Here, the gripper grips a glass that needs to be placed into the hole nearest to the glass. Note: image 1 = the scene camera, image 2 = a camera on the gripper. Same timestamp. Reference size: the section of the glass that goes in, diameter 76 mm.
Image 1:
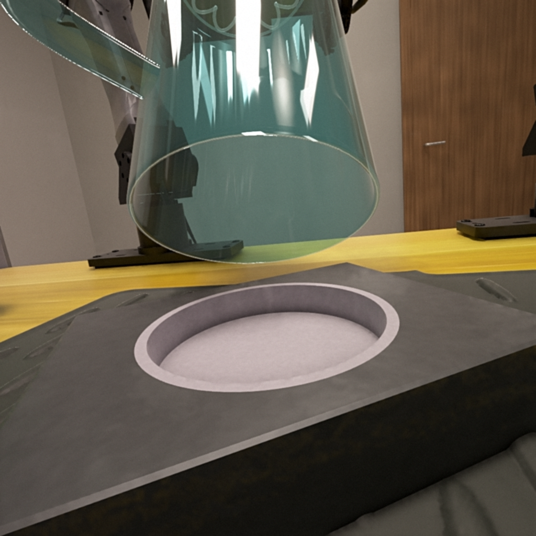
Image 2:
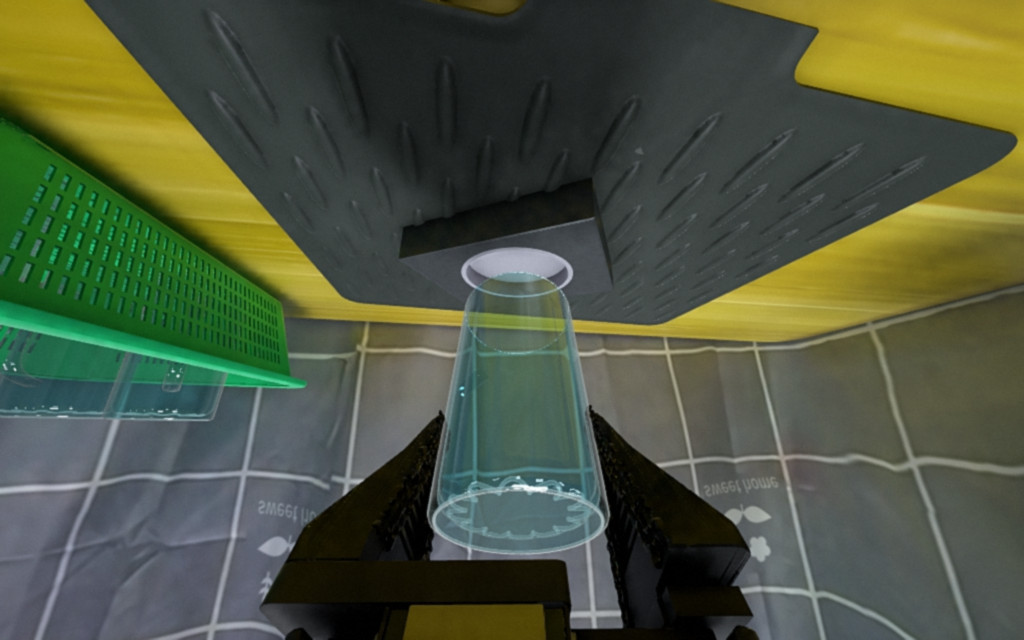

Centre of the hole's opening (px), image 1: (265, 318)
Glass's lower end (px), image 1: (256, 220)
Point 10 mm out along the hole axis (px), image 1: (262, 289)
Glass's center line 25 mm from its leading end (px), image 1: (252, 156)
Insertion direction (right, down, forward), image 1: [0.11, 0.97, 0.22]
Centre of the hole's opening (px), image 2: (517, 276)
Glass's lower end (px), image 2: (517, 316)
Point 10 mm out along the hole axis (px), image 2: (516, 288)
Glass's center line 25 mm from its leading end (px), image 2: (517, 340)
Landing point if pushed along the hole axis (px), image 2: (517, 276)
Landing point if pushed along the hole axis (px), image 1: (267, 317)
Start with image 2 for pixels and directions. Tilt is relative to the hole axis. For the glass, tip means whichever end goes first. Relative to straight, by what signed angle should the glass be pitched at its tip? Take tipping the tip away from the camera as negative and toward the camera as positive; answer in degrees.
+33°
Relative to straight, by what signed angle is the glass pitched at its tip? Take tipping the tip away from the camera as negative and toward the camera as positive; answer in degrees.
-33°
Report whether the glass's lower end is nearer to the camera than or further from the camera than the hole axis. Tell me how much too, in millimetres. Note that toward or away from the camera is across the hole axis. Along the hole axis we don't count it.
Nearer, 0.7 mm
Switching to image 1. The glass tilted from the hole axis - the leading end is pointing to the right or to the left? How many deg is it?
Left, 4 deg
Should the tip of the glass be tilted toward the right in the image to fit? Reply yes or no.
yes
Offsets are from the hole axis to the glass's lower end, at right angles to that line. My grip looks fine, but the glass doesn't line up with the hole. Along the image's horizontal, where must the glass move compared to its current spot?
To the left of it.
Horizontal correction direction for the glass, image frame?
left
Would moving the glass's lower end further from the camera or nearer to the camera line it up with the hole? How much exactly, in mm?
Nearer, 0.7 mm
